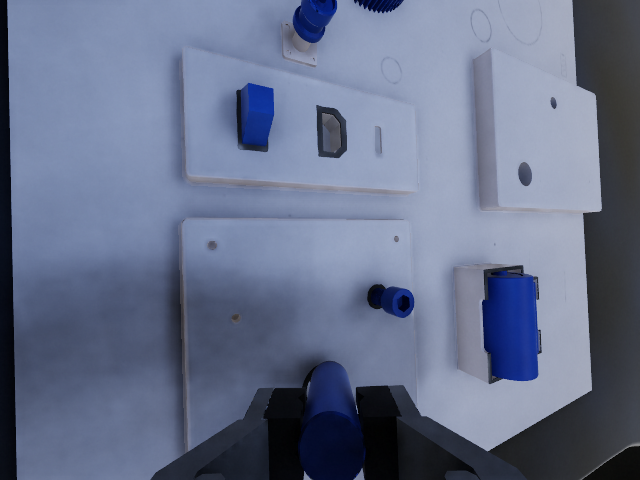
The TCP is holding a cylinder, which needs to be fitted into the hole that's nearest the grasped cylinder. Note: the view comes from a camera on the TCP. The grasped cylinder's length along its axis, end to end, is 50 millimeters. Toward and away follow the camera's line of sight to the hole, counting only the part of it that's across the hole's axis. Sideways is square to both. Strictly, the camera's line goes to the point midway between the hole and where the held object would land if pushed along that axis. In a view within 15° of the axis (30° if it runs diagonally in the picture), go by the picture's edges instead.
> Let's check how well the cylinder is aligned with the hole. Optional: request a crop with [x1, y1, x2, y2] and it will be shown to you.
[280, 270, 490, 480]
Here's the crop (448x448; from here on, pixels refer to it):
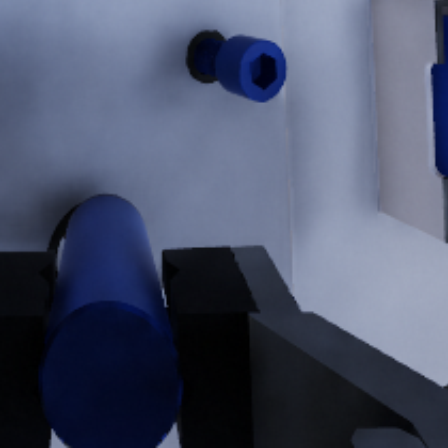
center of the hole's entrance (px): [94, 252]
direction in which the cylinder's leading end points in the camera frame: [0.03, 0.21, 0.98]
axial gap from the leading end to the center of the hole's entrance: 0.69 cm
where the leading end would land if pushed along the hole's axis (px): [91, 221]
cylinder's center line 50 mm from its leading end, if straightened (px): [299, 434]
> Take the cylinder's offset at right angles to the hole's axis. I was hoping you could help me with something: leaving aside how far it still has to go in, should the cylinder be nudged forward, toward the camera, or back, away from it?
back
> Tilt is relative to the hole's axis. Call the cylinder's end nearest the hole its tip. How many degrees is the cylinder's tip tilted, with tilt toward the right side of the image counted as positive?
13°
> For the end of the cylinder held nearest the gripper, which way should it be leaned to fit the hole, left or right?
right
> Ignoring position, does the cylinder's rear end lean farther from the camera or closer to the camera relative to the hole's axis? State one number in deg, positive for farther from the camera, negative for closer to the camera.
-26
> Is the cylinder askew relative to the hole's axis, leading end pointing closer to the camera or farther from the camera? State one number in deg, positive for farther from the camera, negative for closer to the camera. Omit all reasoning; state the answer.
26
